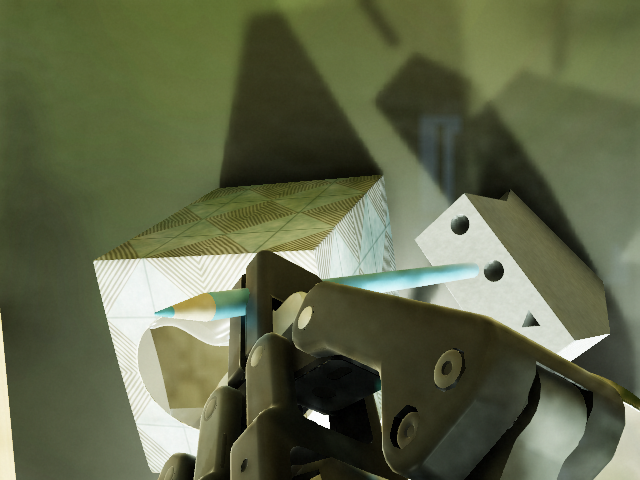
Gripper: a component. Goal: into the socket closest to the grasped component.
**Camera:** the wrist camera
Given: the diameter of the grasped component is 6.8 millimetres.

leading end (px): (472, 269)
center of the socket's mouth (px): (493, 270)
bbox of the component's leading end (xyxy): [465, 261, 480, 277]
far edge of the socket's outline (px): (483, 270)
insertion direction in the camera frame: [0.64, 0.04, 0.77]
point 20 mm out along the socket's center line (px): (472, 270)
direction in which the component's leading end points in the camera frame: [0.58, -0.02, 0.81]
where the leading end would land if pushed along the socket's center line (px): (489, 269)
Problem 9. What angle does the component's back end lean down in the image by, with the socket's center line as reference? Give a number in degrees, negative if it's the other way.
4
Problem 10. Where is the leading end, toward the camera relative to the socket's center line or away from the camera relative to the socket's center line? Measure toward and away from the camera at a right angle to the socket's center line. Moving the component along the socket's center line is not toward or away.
away
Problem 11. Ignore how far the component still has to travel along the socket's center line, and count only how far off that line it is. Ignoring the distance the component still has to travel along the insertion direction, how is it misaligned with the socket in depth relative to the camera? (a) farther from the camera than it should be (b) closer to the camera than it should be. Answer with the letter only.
a
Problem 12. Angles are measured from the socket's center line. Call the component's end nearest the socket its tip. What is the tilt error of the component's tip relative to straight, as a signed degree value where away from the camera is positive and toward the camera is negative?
+4°
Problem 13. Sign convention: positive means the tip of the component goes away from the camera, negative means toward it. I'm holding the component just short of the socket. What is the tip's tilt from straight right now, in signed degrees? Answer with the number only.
4
